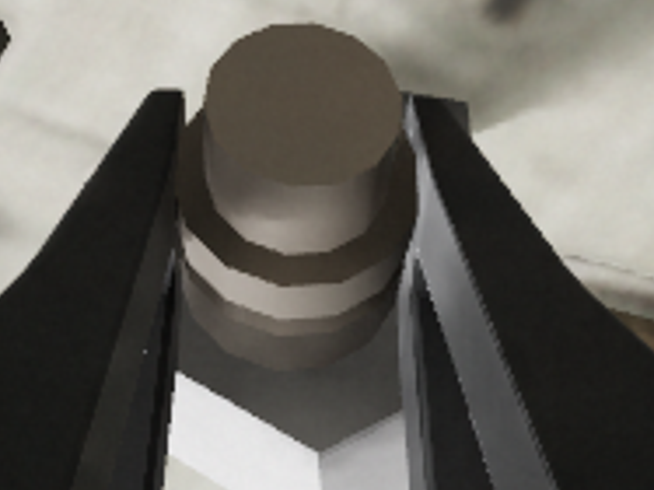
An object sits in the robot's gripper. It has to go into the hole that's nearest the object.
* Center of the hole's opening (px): (324, 267)
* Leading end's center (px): (289, 266)
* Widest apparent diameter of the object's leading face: 220 px
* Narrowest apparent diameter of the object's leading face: 197 px
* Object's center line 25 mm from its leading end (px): (303, 127)
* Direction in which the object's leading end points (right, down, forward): [-0.07, 0.59, 0.81]
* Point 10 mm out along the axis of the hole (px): (321, 210)
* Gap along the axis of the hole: 4.0 mm
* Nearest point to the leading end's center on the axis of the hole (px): (323, 245)
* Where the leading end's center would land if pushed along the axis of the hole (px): (291, 287)
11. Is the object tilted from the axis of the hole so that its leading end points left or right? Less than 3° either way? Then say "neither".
Left
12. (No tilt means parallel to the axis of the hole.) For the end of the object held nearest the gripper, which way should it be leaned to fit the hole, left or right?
left
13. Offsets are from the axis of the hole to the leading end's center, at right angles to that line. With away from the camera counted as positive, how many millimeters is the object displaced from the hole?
-2.2 mm
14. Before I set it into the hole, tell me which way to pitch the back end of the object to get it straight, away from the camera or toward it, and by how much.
Away from the camera by 6°
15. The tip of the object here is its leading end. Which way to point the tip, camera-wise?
Toward the camera.
